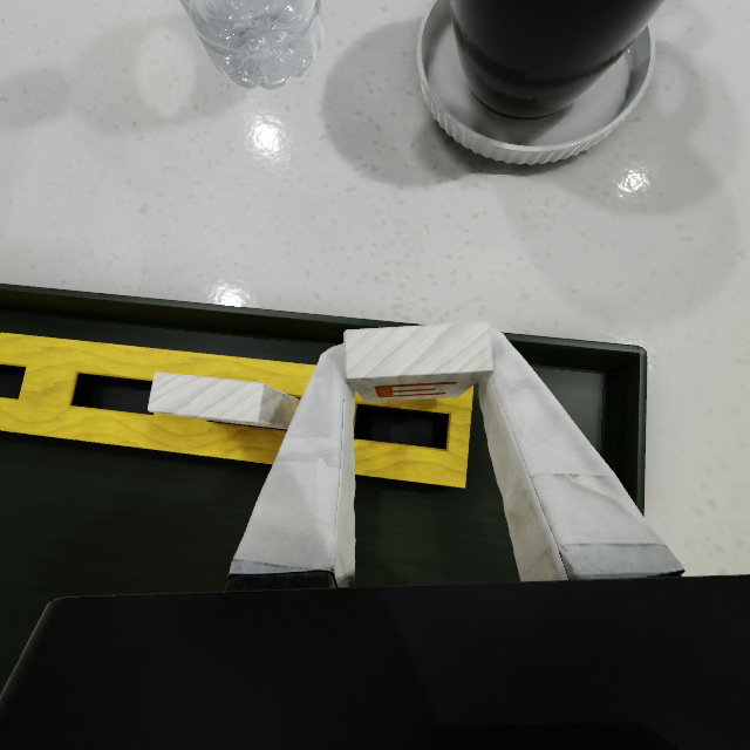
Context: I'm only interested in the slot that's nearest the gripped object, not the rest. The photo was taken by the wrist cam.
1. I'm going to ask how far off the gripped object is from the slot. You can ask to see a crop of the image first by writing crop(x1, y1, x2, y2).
crop(310, 300, 500, 490)
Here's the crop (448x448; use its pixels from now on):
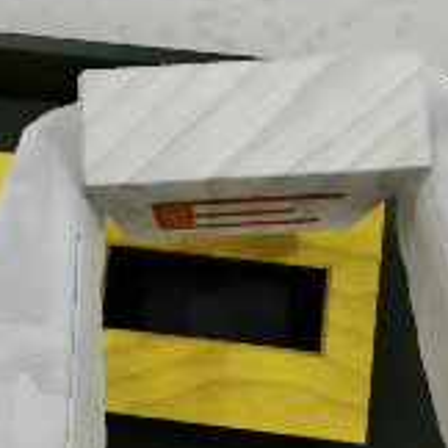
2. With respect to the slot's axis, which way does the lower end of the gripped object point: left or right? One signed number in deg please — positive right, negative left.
-0.5
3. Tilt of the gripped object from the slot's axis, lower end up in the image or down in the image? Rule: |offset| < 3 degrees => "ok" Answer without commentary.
ok
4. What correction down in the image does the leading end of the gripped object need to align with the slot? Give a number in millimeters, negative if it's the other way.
+14.6
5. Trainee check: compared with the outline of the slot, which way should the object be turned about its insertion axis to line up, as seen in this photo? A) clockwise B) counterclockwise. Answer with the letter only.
A
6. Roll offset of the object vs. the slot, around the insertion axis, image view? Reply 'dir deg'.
ccw 9.4
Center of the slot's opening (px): (213, 297)
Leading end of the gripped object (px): (236, 195)
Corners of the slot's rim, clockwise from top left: (107, 241), (330, 265), (322, 355), (96, 329)
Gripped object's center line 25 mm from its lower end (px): (241, 169)
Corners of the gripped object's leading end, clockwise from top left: (122, 163), (346, 150), (352, 229), (125, 241)
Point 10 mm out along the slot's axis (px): (213, 294)
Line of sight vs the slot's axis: 2.7 degrees
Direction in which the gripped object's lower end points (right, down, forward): [0.05, 0.15, 0.99]
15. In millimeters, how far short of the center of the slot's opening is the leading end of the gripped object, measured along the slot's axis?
Unclear when looking along the axis: about 2 to 19 mm. A side view would settle it.
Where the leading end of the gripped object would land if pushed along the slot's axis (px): (234, 207)
